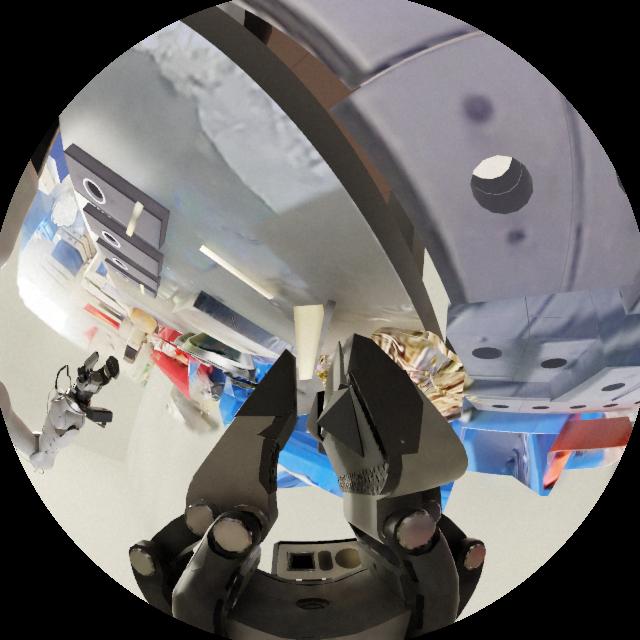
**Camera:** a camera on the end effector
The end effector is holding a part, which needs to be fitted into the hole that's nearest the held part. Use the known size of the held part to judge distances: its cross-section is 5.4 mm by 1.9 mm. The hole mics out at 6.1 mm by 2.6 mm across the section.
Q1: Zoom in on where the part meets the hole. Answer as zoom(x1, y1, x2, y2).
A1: zoom(240, 330, 340, 430)
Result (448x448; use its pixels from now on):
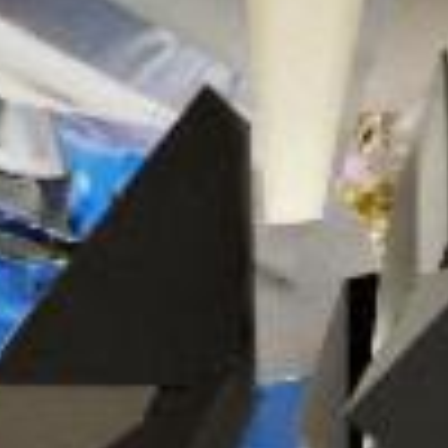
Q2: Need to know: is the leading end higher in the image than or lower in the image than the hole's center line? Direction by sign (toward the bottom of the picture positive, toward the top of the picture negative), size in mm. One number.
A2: -4
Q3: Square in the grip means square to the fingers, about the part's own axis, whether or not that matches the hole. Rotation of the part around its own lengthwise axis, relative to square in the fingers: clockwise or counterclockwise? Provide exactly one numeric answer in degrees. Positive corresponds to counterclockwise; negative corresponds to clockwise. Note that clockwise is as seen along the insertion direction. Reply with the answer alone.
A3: 7
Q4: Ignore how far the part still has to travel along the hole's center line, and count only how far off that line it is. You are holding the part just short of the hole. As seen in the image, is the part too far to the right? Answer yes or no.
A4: Yes
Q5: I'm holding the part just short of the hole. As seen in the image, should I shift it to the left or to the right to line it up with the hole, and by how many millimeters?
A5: To the left, 3 mm
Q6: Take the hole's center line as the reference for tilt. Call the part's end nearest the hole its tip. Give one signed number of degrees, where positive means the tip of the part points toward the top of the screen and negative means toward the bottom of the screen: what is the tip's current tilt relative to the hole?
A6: -4
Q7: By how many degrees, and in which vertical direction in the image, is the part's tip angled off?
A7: 4° down
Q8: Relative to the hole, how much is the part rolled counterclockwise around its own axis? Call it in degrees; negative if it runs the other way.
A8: 25
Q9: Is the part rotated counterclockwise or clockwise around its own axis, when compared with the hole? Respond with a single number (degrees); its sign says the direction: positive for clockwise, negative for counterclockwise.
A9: -25
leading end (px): (292, 212)
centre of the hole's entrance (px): (271, 274)
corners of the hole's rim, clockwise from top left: (252, 257), (296, 272), (290, 291), (246, 275)
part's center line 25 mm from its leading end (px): (295, 151)
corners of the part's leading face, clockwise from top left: (264, 205), (318, 200), (320, 218), (266, 223)
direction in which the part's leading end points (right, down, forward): [-0.07, 0.42, 0.90]
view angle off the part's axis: 11°
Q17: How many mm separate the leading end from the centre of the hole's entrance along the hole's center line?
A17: Unclear when looking along the axis: roughly 29 to 44 mm. A look from the side would settle it.
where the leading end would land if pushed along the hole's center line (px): (290, 242)
